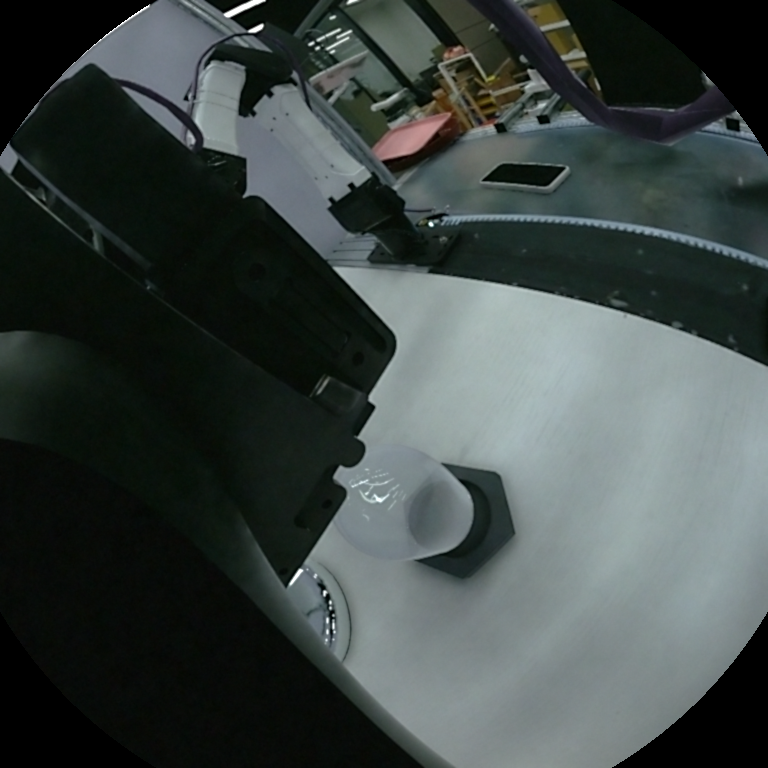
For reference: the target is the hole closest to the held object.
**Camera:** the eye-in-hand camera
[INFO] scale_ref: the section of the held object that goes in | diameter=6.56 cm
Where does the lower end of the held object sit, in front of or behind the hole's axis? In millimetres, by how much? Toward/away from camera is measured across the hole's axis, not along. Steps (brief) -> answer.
Leading end at x=438, y=515, hole at x=451, y=518
Gap along the axis ≈ 6.8 mm
Pushed straight in, it lands at x=442, y=516
Its miss has a component of 9.9 px away from the viewer
Scale that way ≈ 1.08 px/mm
Offset = 9.9 / 1.08 = 9.2 mm
Final answer: Behind, 9.2 mm
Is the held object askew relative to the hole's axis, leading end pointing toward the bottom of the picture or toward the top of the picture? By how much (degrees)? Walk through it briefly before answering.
Leading end at x=438, y=515
50 mm back along its center line: x=401, y=504
If it were straight, that would be at x=403, y=505
The difference has a component of 0.6 px toward the top of the picture
At about 1.45 px/mm, that's 0.6 / 1.45 = 0.4 mm
Its back end leans asin(0.4 / 50) = 0° that way
Final answer: 0°
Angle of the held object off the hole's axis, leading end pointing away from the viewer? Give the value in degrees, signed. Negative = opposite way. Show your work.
If it were straight, the held object would be seen about 29° from end-on
It's seen about 31° from end-on
Its back end leans 31 - 29 = 2° away from the viewer, so its leading end points toward the viewer
Final answer: -2
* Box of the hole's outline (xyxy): [416, 478, 491, 558]
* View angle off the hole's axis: 26°
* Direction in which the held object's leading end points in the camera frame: [0.63, 0.47, 0.62]
